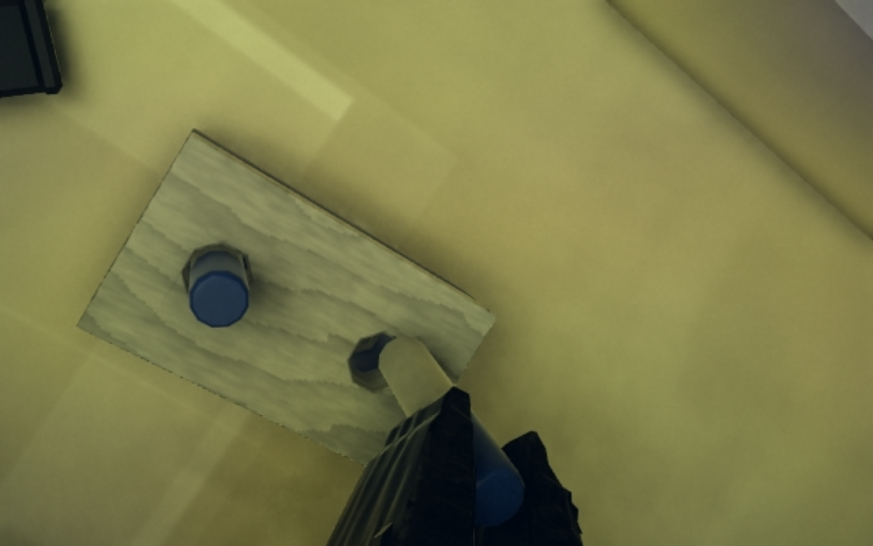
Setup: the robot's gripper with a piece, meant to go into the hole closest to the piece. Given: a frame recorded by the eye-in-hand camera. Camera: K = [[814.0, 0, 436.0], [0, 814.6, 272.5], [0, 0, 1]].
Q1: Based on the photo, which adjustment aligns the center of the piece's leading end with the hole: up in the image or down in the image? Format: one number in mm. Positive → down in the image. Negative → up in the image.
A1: 1.4

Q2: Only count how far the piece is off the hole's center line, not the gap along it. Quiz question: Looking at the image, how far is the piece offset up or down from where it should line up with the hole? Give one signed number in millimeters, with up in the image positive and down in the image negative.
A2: +1.4 mm

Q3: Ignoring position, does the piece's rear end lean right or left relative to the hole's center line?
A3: Right

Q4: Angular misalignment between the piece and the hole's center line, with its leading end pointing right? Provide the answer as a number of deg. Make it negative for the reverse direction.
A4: -2

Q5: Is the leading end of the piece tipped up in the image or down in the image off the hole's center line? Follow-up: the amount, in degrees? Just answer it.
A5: Up, 7°

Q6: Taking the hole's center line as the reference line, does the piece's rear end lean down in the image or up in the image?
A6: Down
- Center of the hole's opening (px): [379, 363]
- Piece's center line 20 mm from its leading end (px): [437, 412]
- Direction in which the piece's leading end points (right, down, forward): [-0.31, -0.31, 0.90]
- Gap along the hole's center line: 2.9 mm
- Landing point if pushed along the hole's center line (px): [398, 354]
